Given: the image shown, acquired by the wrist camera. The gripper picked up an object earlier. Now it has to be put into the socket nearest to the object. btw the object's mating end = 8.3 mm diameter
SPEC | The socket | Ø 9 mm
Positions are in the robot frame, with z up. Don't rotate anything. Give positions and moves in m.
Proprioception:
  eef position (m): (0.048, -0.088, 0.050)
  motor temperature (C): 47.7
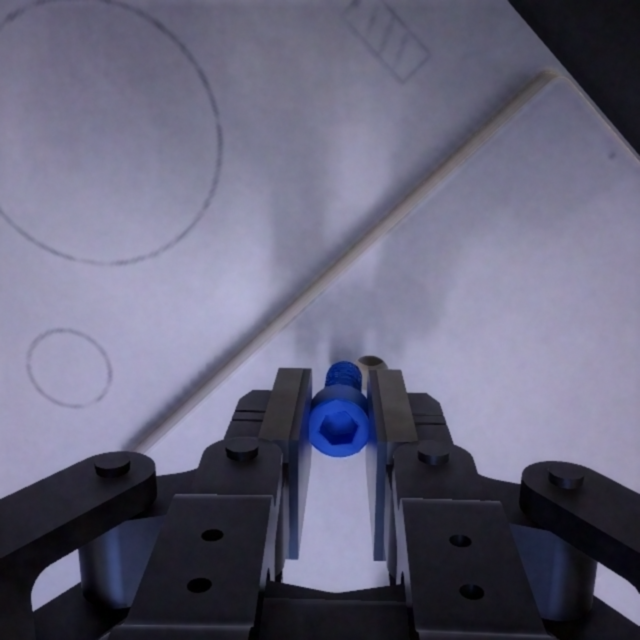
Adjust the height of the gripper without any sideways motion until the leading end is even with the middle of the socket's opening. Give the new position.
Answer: (0.048, -0.088, 0.045)
